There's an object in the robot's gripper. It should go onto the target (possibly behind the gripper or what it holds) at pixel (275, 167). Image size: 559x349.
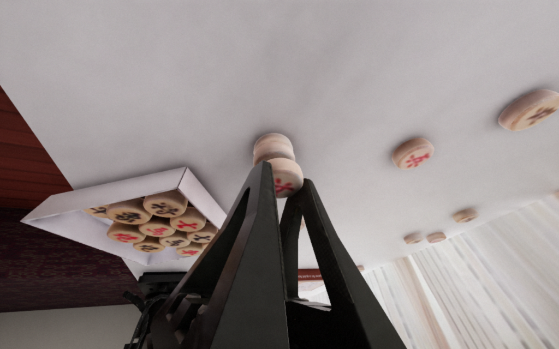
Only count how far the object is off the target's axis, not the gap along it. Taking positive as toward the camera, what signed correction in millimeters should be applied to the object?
-1.8 mm
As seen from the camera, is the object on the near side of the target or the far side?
near
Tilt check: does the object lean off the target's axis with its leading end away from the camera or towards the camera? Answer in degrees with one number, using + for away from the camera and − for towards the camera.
1
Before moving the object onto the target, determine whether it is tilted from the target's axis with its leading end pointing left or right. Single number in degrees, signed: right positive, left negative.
3
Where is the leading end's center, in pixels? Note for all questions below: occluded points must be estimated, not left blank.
(278,173)
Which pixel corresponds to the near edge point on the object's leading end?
(276,156)
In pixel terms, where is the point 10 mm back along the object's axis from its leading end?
(280,186)
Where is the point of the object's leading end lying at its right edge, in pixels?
(301,170)
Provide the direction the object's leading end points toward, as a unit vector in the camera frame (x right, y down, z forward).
[-0.06, -0.74, 0.67]
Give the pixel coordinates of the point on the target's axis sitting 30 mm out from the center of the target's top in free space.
(280,209)
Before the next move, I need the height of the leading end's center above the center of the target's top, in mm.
6.7
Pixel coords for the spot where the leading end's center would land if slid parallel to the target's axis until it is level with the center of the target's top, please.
(277,165)
